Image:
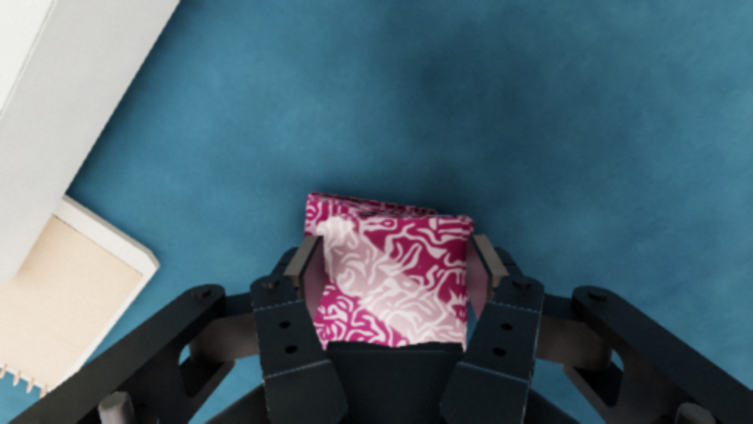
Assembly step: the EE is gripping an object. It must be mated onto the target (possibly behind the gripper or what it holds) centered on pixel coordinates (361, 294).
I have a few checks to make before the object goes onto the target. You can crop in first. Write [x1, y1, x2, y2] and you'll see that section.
[220, 34, 610, 424]
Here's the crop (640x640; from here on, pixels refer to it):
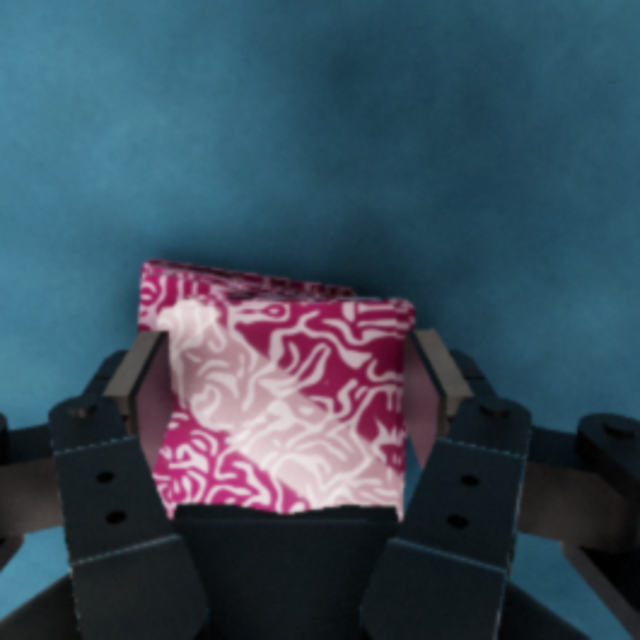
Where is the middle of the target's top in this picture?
[231, 427]
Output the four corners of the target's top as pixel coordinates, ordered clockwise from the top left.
[140, 270], [372, 313], [303, 551], [121, 516]
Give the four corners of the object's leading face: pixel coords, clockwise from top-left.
[175, 294], [415, 297], [396, 612], [183, 604]
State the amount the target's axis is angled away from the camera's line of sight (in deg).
41.1
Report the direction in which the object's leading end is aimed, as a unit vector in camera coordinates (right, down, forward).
[0.05, -0.22, 0.97]
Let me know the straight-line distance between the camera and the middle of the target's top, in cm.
18.2 cm
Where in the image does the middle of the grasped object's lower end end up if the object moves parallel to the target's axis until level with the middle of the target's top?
[293, 428]
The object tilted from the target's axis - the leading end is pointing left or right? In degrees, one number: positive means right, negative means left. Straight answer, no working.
-1.1
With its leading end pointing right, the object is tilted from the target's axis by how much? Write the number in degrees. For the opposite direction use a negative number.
-1.1
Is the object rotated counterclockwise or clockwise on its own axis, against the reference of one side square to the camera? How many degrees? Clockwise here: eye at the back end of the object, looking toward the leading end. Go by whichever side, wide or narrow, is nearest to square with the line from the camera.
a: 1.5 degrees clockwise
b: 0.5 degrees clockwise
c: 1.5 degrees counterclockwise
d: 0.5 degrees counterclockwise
a
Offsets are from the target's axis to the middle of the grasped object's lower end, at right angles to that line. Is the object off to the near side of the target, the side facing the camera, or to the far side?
near
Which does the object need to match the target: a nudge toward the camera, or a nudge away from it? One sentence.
It needs a nudge away from the camera.
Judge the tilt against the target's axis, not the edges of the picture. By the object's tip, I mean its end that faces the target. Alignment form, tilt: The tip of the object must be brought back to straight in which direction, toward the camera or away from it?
The tip must be brought back 15.7° toward the camera.
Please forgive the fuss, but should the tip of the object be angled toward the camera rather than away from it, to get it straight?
Yes
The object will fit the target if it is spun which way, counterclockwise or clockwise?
clockwise
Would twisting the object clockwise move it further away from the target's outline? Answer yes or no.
No
